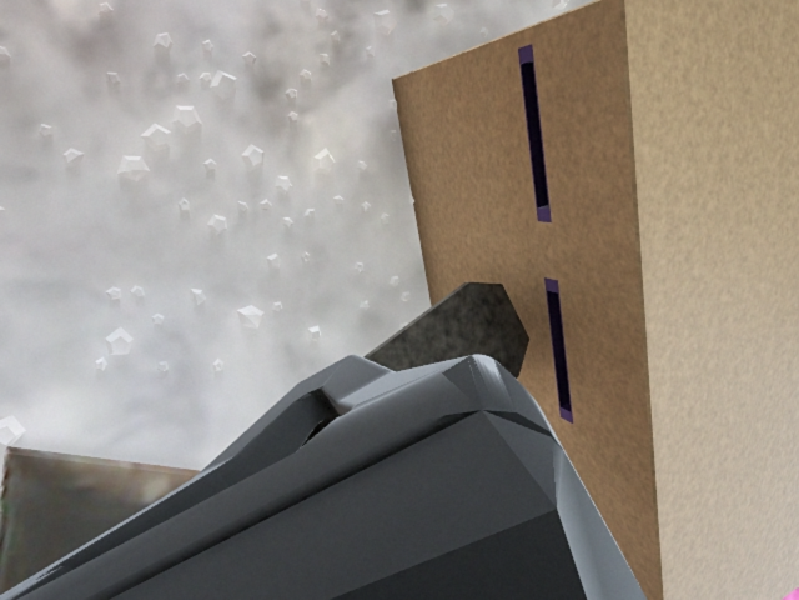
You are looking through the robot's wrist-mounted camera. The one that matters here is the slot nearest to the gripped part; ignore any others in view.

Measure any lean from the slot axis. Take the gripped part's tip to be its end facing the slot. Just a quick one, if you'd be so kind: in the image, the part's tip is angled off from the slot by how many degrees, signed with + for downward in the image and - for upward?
-18°
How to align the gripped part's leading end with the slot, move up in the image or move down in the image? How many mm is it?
Down, 13.2 mm
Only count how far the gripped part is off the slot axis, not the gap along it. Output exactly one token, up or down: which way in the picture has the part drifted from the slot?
up
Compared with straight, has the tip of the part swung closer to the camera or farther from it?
farther
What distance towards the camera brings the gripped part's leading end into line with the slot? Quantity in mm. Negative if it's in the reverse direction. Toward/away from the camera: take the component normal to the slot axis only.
2.9
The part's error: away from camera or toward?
Away from the camera.
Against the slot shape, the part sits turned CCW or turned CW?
CCW
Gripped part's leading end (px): (513, 311)
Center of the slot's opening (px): (559, 352)
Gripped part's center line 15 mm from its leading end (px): (473, 347)
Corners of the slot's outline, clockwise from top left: (546, 290), (558, 293), (571, 412), (560, 407)
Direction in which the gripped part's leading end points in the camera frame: [0.72, -0.54, 0.44]
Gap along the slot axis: 5.8 mm
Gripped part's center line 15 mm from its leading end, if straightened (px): (462, 330)
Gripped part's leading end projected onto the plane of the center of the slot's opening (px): (531, 305)
